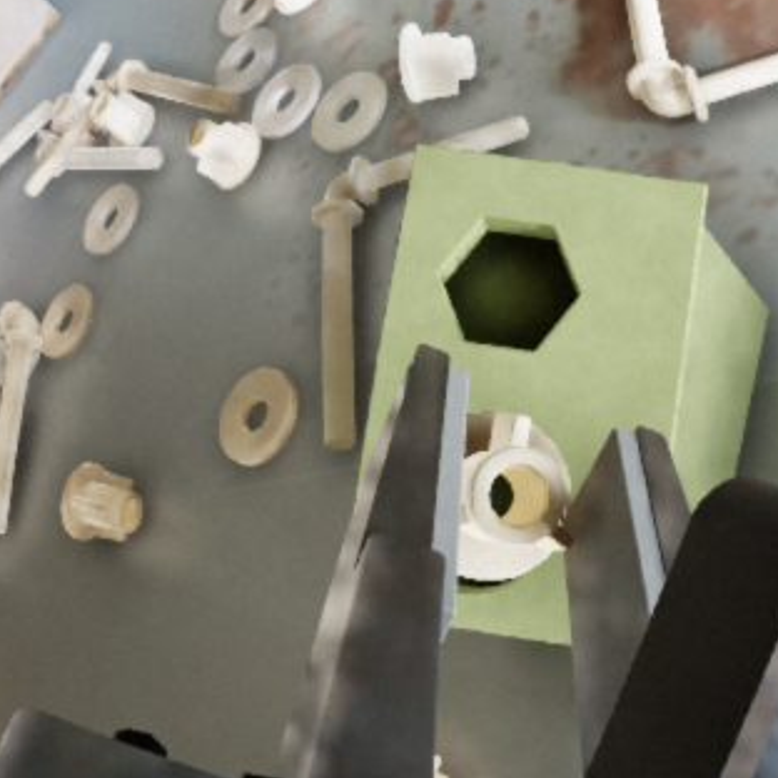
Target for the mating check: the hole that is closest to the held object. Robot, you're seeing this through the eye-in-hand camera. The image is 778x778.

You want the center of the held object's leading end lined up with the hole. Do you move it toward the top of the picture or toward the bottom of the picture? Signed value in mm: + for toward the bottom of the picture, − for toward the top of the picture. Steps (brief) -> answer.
Leading end at (486, 495), hole at (471, 518)
Gap along the axis ≈ 24.0 mm
Pushed straight in, it lands at (500, 493)
Its miss has a component of 26.0 px toward the top of the picture
Scale that way ≈ 6.09 px/mm
Offset = 26.0 / 6.09 = 4.3 mm
=> +4.3

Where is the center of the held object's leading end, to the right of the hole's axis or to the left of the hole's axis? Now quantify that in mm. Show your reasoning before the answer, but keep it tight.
Leading end at (486, 495), hole at (471, 518)
Gap along the axis ≈ 24.0 mm
Pushed straight in, it lands at (500, 493)
Its miss has a component of 29.3 px to the right
Scale that way ≈ 6.09 px/mm
Offset = 29.3 / 6.09 = 4.8 mm
=> Right, 4.8 mm

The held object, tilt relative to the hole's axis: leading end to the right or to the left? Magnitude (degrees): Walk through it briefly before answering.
Leading end at (486, 495)
10 mm back along its center line: (503, 495)
If it were straight, that would be at (479, 497)
The difference has a component of 23.2 px to the right
At about 7.52 px/mm, that's 23.2 / 7.52 = 3.1 mm
Its tail end leans asin(3.1 / 10) = 18° that way, so its leading end points to the left
=> Left, 18 degrees

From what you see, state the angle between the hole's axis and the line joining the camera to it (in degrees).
7 degrees

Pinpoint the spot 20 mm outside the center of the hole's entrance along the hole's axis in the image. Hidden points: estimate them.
(456, 523)
